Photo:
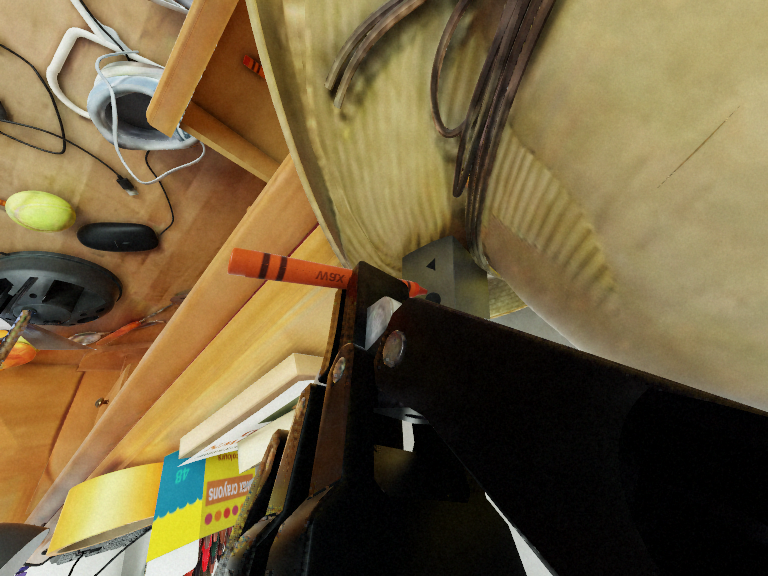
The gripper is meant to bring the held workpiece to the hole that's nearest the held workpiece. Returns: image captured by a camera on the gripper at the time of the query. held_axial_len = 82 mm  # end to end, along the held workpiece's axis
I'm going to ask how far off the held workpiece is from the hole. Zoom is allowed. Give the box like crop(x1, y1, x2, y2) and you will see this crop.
crop(380, 260, 480, 360)
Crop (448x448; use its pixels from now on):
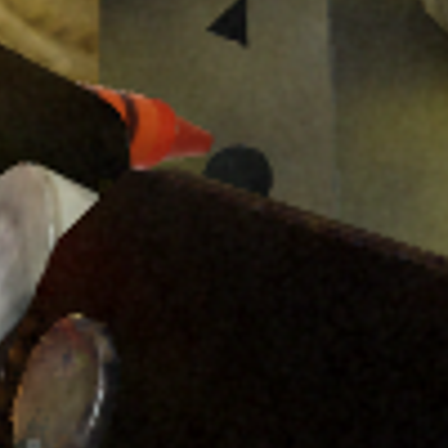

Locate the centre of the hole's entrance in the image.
(235, 180)

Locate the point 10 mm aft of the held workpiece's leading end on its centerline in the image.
(145, 133)

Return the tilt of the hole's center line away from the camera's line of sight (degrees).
38

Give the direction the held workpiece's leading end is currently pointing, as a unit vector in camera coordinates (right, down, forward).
[0.74, 0.11, 0.67]

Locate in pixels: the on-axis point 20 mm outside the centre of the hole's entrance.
(114, 154)

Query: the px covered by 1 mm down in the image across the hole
8.8

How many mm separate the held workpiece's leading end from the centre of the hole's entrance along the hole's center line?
7.3 mm

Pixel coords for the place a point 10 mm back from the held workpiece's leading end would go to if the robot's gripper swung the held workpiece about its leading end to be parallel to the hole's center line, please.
(144, 128)

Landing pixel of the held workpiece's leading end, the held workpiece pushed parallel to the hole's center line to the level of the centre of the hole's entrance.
(246, 153)

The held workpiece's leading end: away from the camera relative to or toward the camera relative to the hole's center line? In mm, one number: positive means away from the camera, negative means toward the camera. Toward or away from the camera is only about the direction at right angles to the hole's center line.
-0.7

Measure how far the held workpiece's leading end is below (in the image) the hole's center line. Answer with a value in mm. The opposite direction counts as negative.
-3.3

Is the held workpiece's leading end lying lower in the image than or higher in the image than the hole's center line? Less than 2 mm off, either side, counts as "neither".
higher

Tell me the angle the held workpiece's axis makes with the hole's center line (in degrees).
3
